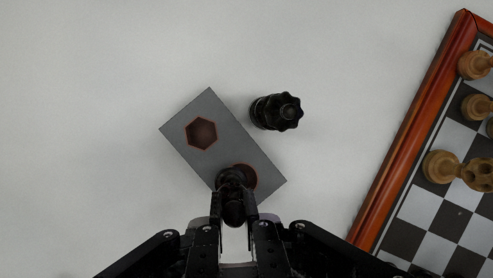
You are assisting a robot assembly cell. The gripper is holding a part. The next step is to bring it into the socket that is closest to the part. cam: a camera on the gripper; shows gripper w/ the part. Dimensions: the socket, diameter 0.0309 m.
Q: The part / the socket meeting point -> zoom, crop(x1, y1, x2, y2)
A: crop(170, 140, 290, 260)
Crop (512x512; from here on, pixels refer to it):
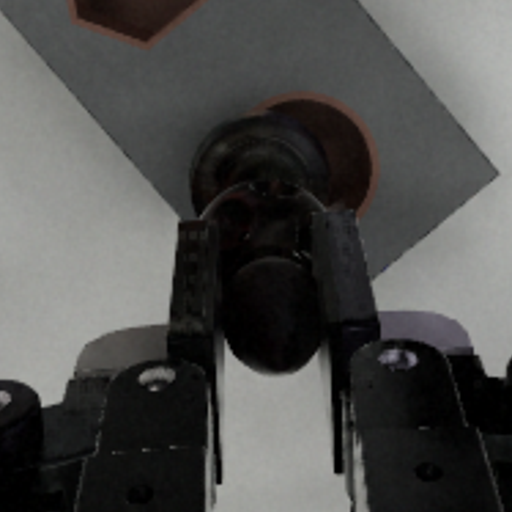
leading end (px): [260, 178]
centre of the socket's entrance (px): [301, 169]
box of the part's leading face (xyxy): [189, 108, 330, 246]
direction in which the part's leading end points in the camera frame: [-0.07, -0.14, 0.99]
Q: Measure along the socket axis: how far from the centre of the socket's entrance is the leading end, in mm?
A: Hard to tell from nearly end-on: roughly 0 to 17 mm. A look from the side would settle it.
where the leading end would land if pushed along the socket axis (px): [260, 173]
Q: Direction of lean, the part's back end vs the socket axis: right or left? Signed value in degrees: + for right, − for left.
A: 0
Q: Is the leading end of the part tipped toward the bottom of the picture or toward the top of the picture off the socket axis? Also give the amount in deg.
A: up, 3°
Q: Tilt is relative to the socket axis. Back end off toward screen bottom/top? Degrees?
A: Toward screen bottom, 3°
